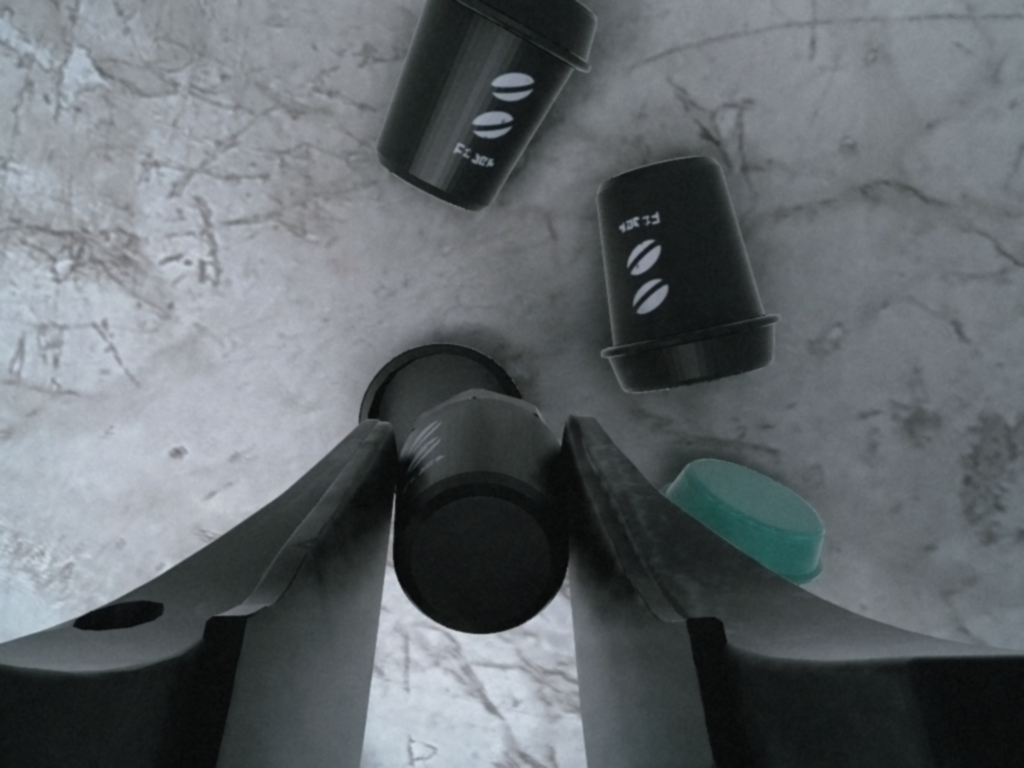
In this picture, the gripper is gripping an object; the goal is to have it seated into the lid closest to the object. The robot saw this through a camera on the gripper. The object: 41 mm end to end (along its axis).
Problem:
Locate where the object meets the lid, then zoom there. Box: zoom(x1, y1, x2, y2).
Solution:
zoom(300, 280, 670, 650)
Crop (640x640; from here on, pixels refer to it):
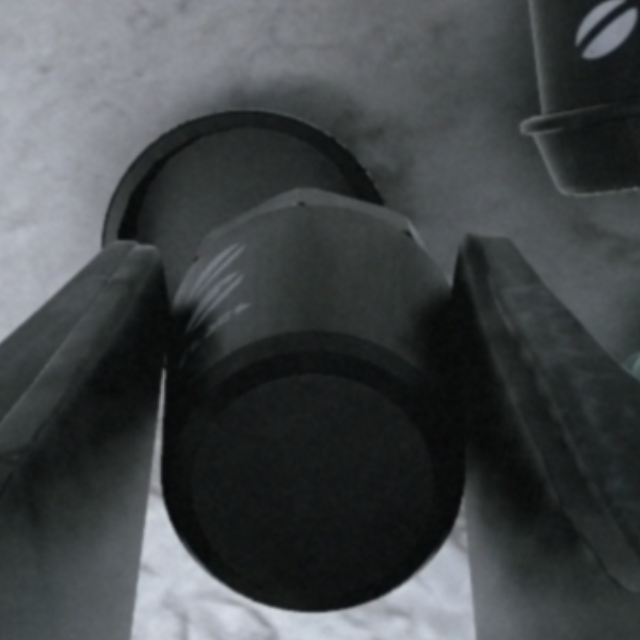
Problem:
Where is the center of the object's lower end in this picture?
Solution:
(316, 321)
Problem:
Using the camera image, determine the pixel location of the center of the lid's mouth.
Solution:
(247, 255)
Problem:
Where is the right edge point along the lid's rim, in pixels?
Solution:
(377, 254)
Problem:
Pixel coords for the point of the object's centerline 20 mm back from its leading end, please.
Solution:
(314, 390)
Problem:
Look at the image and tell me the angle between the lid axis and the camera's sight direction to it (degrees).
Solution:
14
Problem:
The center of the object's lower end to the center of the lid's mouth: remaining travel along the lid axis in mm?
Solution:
Unclear from nearly end-on: probably 9 to 28 mm. A side view would settle it.
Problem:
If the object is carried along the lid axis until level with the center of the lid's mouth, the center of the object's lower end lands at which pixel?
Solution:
(318, 264)
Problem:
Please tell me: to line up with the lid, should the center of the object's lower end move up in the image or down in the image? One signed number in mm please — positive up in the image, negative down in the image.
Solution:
1
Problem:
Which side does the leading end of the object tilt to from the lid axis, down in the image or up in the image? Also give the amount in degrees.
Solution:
3° up
